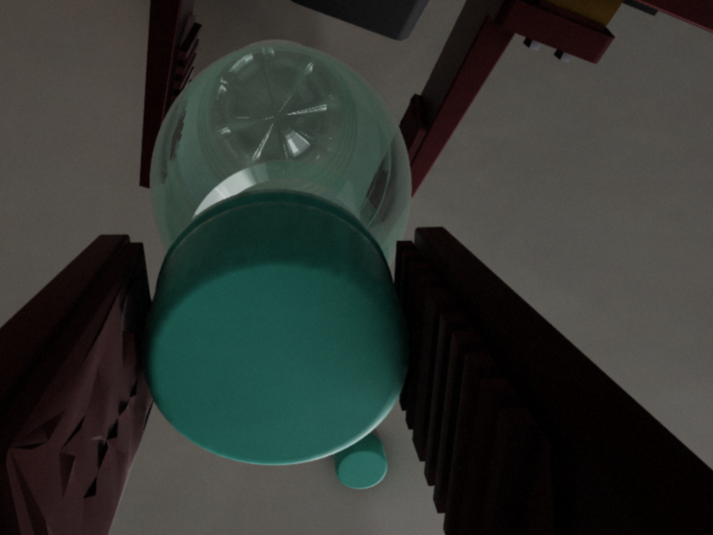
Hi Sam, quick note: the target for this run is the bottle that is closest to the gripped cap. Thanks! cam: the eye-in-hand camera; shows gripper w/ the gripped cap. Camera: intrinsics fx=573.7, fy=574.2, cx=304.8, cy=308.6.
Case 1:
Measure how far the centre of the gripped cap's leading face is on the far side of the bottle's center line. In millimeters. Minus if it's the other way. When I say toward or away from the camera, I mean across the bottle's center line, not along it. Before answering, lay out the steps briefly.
Leading end at (276, 300), bottle at (286, 266)
Gap along the axis ≈ 12.4 mm
Pushed straight on, it lands at (275, 268)
Its miss has a component of 1.6 px farther from the camera
Scale that way ≈ 5.73 px/mm
Offset = 1.6 / 5.73 = 0.3 mm
Answer: 0.3
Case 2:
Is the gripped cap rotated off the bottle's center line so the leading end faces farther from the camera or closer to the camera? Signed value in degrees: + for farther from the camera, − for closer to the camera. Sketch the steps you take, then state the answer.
If it were straight, the gripped cap would be seen about 25° from end-on
It's seen about 30° from end-on
Its tail end leans 30 - 25 = 5° farther from the camera, so its leading end points closer to the camera
Answer: -5
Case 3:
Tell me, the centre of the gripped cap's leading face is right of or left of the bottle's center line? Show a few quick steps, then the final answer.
Leading end at (276, 300), bottle at (286, 266)
Gap along the axis ≈ 12.4 mm
Pushed straight on, it lands at (275, 268)
Its miss has a component of 11.3 px left
Scale that way ≈ 6.14 px/mm
Offset = 11.3 / 6.14 = 1.8 mm
Answer: Left
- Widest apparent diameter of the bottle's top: 207 px
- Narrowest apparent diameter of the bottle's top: 192 px
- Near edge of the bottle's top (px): (283, 161)
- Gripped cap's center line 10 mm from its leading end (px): (277, 339)
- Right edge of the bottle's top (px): (389, 262)
